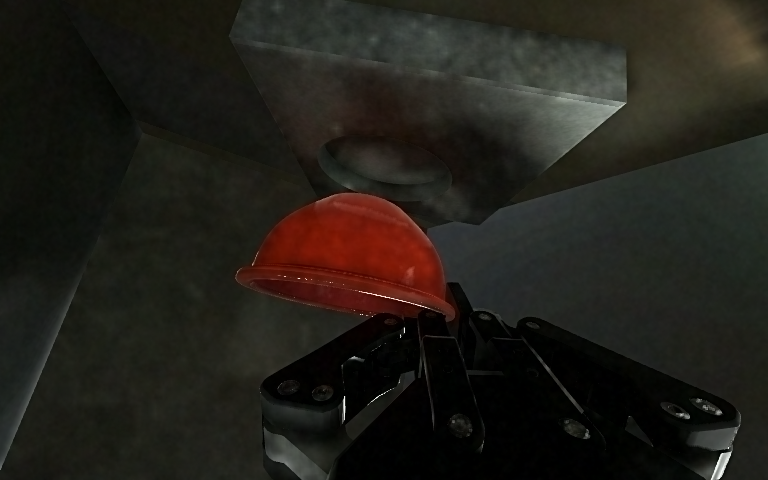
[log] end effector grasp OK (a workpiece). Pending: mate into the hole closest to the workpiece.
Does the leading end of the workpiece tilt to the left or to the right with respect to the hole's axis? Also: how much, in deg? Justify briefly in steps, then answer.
Leading end at (365, 212)
50 mm back along its center line: (348, 298)
If it were straight, that would be at (347, 299)
The difference has a component of 0.8 px to the right
At about 1.88 px/mm, that's 0.8 / 1.88 = 0.4 mm
Its tail end leans asin(0.4 / 50) = 0° that way
Answer: 0 degrees

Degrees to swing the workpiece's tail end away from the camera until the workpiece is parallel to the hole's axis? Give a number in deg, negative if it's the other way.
6

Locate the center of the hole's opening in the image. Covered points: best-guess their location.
(384, 174)

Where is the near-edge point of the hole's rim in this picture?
(393, 138)

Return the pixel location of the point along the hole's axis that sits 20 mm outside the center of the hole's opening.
(377, 206)

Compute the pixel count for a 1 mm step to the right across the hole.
1.7

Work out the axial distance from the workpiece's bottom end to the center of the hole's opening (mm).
25.2 mm

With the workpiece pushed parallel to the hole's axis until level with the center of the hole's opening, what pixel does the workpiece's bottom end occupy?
(373, 173)
